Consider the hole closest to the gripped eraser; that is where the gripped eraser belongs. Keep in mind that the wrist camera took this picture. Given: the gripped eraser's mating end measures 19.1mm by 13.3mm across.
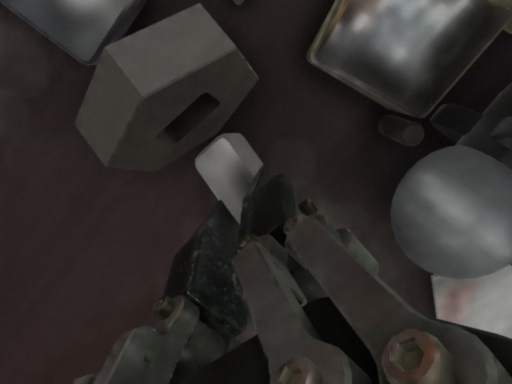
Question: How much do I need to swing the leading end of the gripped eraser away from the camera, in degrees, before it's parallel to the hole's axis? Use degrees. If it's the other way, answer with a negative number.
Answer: 3

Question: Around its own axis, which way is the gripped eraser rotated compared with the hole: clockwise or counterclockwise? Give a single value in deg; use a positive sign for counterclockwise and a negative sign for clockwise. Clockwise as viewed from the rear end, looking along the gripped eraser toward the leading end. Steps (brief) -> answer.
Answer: Across its leading end, its midline runs from [200, 157] to [229, 130]
Matched to the hole, that would run from [197, 157] to [231, 130]
So it's rolled about 14° counterclockwise
=> 14

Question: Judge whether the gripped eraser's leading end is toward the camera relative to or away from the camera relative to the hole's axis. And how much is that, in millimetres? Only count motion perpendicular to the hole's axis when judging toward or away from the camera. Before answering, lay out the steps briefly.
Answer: Leading end at [214, 144], hole at [189, 119]
Gap along the axis ≈ 8.2 mm
Pushed straight in, it lands at [201, 128]
Its miss has a component of 14.2 px away from the camera
Scale that way ≈ 1.0 px/mm
Offset = 14.2 / 1.0 = 14.2 mm
=> Away, 14.2 mm

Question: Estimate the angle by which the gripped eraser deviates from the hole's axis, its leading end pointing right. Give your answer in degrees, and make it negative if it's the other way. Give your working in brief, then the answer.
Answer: Leading end at [214, 144]
20 mm back along its center line: [244, 186]
If it were straight, that would be at [246, 184]
The difference has a component of 2.4 px left
At about 2.66 px/mm, that's 2.4 / 2.66 = 0.9 mm
Its rear end leans asin(0.9 / 20) = 3° that way, so its leading end points right
=> 3

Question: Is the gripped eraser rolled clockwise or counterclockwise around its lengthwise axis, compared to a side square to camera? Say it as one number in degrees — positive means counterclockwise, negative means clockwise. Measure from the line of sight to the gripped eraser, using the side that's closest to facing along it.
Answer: 25

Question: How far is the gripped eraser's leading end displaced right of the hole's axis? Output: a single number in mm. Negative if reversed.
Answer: 1.7

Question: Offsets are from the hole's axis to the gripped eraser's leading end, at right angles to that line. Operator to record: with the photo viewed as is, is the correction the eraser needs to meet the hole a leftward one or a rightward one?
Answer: Leftward
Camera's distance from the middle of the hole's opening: 14.2 cm
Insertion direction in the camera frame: [-0.61, -0.78, 0.14]
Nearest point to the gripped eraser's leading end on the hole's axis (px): [203, 137]
